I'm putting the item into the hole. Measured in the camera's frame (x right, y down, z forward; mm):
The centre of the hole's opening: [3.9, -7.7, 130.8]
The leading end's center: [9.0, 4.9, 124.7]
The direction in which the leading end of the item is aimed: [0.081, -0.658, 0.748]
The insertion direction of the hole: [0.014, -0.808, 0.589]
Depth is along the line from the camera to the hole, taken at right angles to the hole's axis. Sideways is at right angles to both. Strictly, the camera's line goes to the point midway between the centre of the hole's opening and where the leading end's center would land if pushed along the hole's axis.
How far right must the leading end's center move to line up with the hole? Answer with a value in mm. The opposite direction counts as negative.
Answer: -5.1

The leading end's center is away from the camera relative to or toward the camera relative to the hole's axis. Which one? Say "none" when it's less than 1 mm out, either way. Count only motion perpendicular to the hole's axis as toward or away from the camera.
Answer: away

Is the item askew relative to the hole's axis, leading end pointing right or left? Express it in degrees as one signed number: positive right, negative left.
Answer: 3

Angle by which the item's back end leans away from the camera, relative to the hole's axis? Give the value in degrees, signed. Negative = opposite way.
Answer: -13
